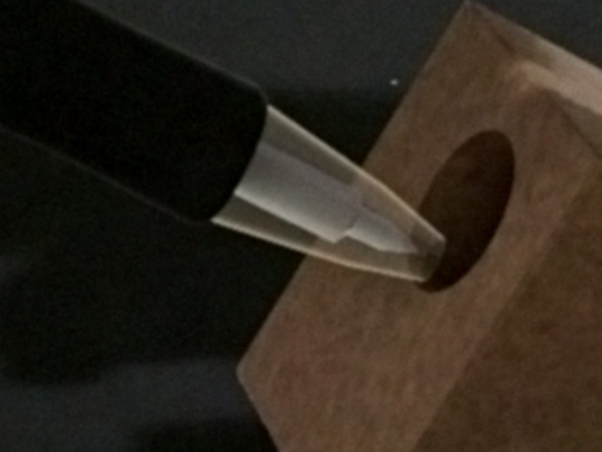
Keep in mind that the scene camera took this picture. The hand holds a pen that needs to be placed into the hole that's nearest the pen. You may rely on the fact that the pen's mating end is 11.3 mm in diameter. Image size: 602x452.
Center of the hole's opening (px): (461, 211)
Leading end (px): (432, 259)
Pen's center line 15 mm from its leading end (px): (257, 171)
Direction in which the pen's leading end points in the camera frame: [0.83, 0.41, 0.38]
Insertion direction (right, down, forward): [0.77, 0.36, 0.53]
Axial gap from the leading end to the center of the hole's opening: 1.4 mm
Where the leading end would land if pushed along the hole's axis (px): (448, 266)
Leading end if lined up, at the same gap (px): (445, 203)
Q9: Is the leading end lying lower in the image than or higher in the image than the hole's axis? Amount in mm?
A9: 4.2 mm lower
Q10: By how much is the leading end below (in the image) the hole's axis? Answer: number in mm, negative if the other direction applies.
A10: 4.2
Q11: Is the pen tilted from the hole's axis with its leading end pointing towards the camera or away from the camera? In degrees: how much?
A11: 10 degrees towards
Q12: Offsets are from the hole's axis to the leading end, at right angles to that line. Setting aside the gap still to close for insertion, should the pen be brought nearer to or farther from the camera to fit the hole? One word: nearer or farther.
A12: farther
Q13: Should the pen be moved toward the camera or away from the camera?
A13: away from the camera
